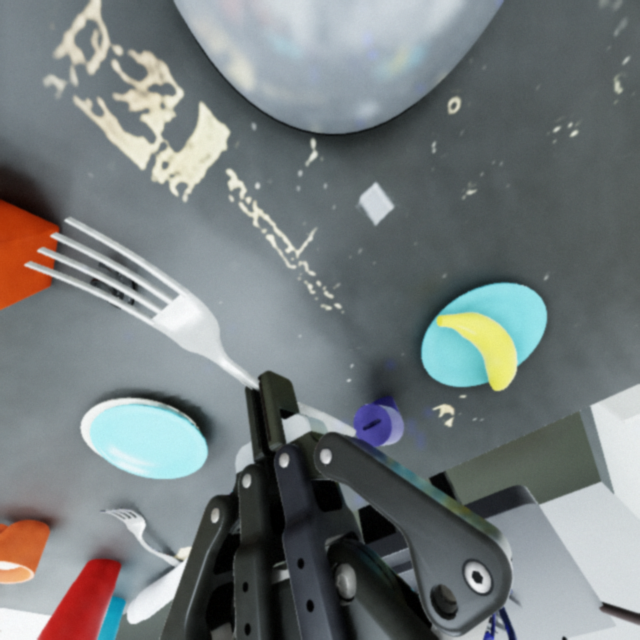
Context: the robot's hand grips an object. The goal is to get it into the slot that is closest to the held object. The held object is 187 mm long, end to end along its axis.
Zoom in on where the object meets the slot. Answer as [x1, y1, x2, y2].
[280, 390, 400, 510]
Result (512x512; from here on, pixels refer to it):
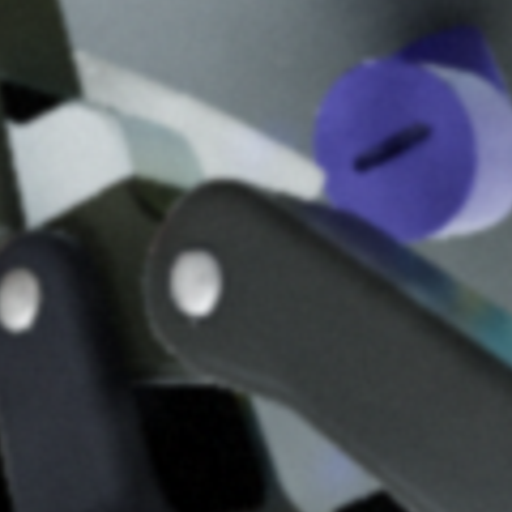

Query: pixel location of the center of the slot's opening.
(390, 147)

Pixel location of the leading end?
(299, 201)

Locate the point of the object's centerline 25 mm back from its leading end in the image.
(219, 152)

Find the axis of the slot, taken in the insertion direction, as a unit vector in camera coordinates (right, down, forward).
[0.51, 0.33, 0.80]

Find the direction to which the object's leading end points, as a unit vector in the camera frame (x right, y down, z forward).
[0.57, 0.57, 0.59]

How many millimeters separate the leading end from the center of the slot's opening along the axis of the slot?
19.4 mm

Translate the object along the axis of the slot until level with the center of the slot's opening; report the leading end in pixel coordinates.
(343, 198)

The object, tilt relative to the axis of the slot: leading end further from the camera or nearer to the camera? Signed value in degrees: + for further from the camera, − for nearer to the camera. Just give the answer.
-6

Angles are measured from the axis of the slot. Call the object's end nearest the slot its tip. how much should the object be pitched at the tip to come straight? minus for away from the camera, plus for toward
-6°

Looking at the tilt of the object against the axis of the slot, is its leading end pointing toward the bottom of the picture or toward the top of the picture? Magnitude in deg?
down, 18°

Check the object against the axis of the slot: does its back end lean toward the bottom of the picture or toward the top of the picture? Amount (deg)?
up, 18°

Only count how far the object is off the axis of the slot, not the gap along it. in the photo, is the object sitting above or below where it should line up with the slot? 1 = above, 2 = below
2

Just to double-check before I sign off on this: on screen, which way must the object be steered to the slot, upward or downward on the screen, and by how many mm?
Upward, 8.3 mm

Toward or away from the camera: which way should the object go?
Toward the camera

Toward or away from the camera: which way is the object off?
Away from the camera
